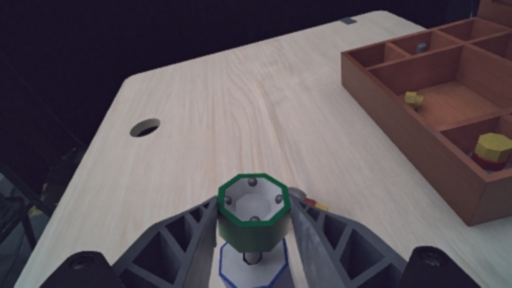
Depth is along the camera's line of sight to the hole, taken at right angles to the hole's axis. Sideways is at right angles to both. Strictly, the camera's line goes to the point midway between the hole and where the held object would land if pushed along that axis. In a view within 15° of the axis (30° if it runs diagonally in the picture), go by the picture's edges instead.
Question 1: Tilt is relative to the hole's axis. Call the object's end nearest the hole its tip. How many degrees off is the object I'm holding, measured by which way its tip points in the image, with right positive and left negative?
-13°
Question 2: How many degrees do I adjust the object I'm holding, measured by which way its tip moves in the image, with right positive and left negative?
13°
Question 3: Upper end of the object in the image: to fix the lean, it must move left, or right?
left
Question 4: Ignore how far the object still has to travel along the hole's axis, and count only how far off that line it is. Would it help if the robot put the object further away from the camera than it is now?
Yes
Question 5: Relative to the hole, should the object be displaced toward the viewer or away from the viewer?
Away from the viewer
